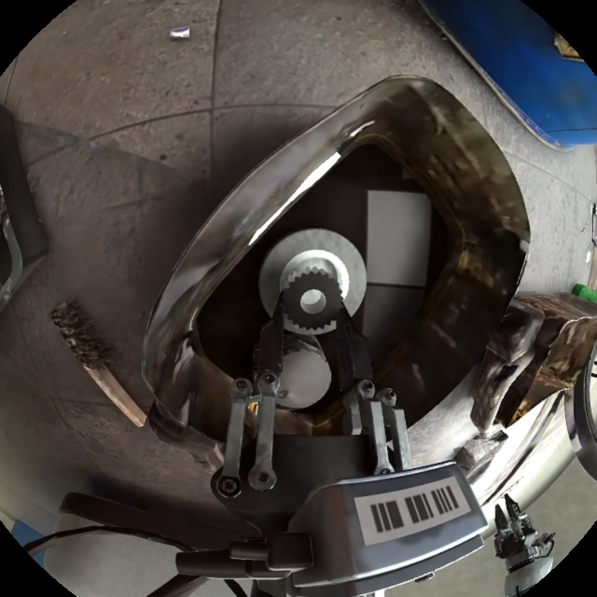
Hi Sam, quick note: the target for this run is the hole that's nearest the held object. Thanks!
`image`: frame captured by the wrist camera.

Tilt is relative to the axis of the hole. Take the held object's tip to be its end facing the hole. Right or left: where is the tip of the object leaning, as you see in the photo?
right

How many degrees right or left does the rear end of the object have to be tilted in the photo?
5° right.
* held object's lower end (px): (309, 293)
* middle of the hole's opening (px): (315, 285)
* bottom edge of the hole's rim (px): (314, 311)
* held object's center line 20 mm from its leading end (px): (313, 301)
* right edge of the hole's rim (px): (342, 284)
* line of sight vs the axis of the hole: 20°
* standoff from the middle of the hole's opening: 15.9 mm
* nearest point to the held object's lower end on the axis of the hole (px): (319, 291)
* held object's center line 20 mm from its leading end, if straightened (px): (316, 303)
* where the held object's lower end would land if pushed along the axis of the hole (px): (305, 287)
